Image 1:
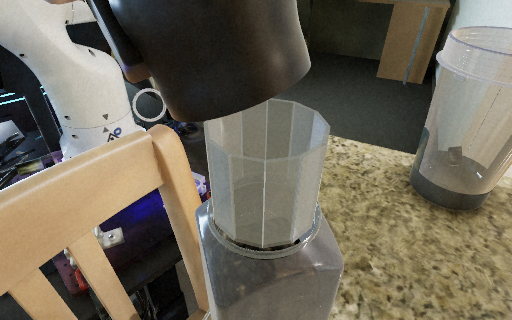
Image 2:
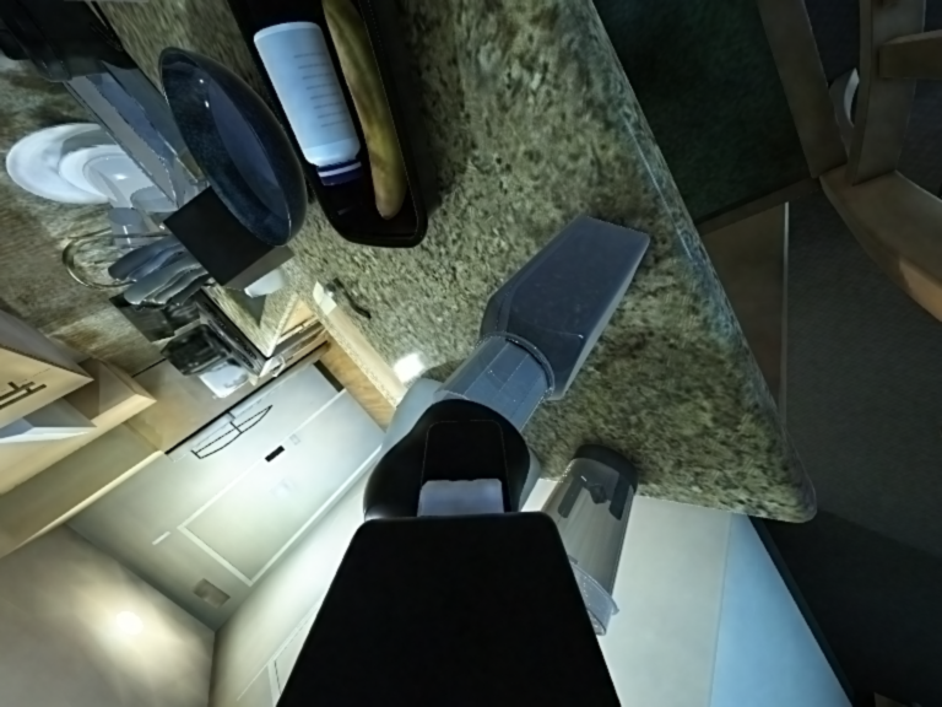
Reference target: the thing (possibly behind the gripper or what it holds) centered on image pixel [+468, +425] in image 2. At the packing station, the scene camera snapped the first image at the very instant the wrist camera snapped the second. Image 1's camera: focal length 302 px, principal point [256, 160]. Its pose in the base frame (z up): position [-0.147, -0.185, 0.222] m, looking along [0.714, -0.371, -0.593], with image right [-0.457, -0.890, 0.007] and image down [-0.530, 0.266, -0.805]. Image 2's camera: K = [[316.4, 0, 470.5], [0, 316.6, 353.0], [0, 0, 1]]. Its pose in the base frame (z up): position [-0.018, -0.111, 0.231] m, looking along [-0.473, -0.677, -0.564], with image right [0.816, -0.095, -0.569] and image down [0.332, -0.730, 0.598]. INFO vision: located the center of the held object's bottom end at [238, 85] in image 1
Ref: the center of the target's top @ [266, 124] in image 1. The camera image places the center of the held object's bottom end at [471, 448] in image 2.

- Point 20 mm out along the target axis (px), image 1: [268, 62]
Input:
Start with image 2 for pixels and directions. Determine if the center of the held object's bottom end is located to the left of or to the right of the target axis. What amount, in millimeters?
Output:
Right, 6.7 mm
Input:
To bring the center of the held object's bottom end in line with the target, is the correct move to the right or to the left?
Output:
Left
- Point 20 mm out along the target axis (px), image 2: [439, 461]
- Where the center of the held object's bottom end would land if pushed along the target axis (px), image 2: [486, 428]
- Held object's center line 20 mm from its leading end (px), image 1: [214, 20]
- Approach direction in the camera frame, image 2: [0.57, -0.60, 0.56]
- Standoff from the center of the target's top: 10.6 mm
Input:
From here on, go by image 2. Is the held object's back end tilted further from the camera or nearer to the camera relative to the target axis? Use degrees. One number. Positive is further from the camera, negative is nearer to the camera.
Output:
-19
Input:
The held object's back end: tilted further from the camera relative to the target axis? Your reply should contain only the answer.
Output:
No
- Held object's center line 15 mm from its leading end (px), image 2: [455, 478]
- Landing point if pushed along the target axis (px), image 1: [239, 115]
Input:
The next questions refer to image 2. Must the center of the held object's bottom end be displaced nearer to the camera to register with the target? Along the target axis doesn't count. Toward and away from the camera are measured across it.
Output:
No
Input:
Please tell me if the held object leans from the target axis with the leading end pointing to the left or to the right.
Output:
Left
